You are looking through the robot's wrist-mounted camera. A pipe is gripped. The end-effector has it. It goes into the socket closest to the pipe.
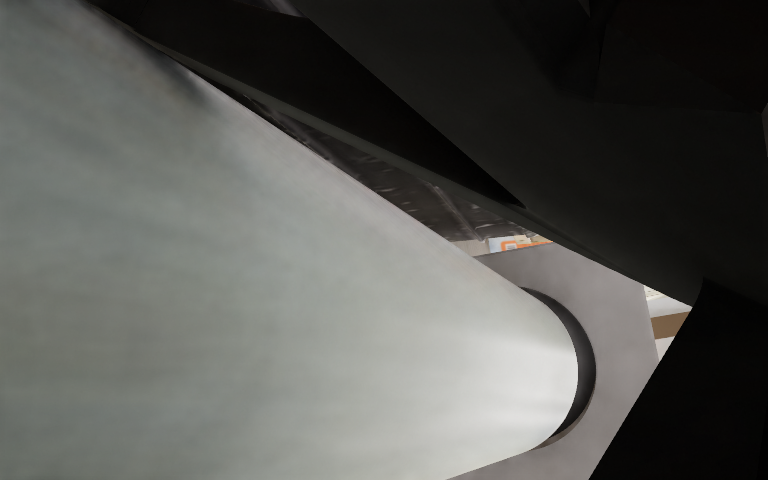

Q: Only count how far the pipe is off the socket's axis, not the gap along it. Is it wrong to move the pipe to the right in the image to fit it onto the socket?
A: No
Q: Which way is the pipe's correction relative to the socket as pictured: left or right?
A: Right
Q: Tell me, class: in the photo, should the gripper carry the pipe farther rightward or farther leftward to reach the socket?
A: It should carry it farther rightward.
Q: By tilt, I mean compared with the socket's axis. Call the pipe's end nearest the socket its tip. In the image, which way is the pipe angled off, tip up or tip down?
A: Tip down
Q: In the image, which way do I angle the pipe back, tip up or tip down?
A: Tip up
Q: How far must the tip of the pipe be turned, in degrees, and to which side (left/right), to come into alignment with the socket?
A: 7 degrees, left
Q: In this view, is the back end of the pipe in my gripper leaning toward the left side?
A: Yes
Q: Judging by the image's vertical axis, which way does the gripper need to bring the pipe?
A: Down
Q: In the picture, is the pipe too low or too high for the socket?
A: It's too high in the picture.
